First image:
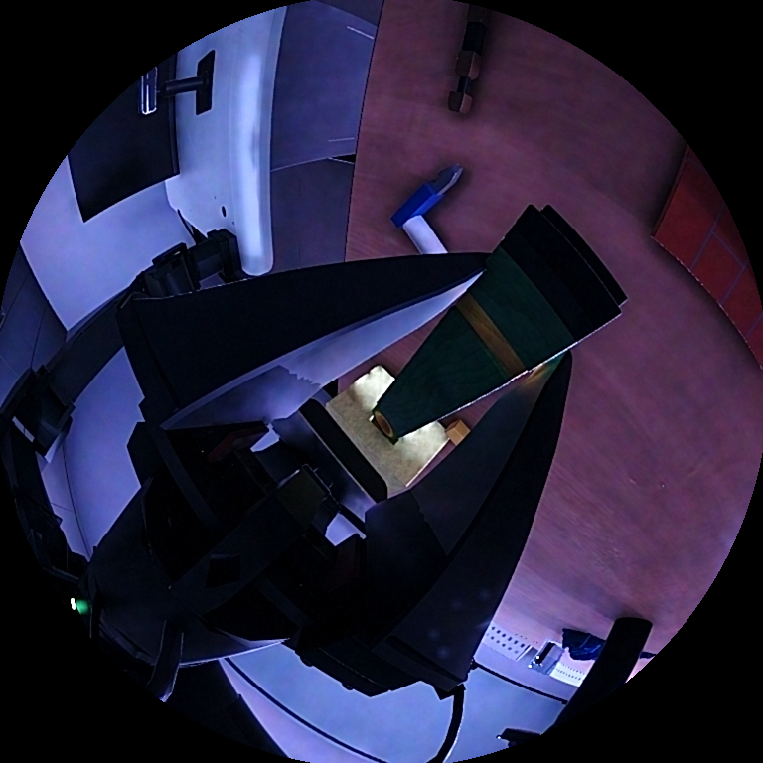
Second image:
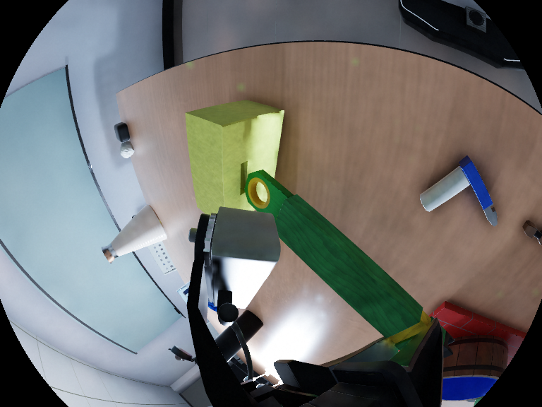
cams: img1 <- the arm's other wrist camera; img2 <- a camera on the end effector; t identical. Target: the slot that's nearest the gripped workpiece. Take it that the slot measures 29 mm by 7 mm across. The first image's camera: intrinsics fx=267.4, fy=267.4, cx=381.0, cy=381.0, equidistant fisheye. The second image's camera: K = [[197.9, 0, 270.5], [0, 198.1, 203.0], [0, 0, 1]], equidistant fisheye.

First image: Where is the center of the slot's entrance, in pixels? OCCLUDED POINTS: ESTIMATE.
[384, 429]

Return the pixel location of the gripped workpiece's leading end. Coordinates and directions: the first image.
[382, 425]

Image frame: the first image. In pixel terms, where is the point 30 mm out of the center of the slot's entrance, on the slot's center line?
[394, 415]

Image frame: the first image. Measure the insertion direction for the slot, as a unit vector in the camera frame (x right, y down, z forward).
[-0.25, 0.49, 0.84]

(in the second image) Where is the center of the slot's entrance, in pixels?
[243, 178]

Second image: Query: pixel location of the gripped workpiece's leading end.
[249, 180]

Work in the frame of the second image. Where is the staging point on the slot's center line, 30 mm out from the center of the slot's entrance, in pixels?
[274, 197]

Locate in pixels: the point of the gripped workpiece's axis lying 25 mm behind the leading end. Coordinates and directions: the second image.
[272, 202]

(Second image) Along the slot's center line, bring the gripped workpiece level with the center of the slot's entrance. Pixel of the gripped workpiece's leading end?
[242, 176]

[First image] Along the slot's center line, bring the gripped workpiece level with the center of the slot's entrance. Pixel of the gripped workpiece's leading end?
[380, 428]

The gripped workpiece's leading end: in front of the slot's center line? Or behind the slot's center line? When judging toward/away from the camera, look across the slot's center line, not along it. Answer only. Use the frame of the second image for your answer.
In front

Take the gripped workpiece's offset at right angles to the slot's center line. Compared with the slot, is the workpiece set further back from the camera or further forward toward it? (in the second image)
Further forward

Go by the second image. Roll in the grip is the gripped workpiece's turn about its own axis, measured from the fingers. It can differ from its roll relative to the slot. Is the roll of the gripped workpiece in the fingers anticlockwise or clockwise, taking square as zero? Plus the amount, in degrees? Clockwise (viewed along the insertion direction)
7° clockwise

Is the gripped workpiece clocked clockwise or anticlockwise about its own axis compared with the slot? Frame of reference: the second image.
Clockwise

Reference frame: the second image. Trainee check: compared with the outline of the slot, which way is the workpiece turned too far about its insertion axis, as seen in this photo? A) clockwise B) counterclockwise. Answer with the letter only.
A

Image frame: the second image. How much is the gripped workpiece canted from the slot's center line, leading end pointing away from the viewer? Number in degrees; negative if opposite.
1

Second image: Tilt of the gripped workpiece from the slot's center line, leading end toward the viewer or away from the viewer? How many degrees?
1° away

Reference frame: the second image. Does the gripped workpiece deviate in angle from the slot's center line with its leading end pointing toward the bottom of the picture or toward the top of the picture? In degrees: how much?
10° up

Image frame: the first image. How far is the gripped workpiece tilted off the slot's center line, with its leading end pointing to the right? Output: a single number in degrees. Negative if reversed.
1

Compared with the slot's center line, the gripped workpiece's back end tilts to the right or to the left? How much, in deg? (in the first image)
1° left
